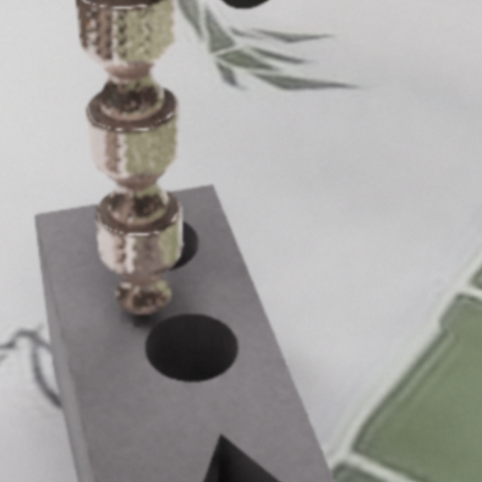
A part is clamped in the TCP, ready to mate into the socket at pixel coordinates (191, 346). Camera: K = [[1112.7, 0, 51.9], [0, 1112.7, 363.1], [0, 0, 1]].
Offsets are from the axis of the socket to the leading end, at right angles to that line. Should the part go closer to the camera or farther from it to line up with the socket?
Closer
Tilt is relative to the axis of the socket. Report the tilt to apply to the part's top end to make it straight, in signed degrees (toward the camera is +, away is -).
+4°
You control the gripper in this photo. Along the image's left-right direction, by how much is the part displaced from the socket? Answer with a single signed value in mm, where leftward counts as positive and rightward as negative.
+6.7 mm
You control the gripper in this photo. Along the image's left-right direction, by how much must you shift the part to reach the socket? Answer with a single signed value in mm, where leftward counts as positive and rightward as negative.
-6.7 mm
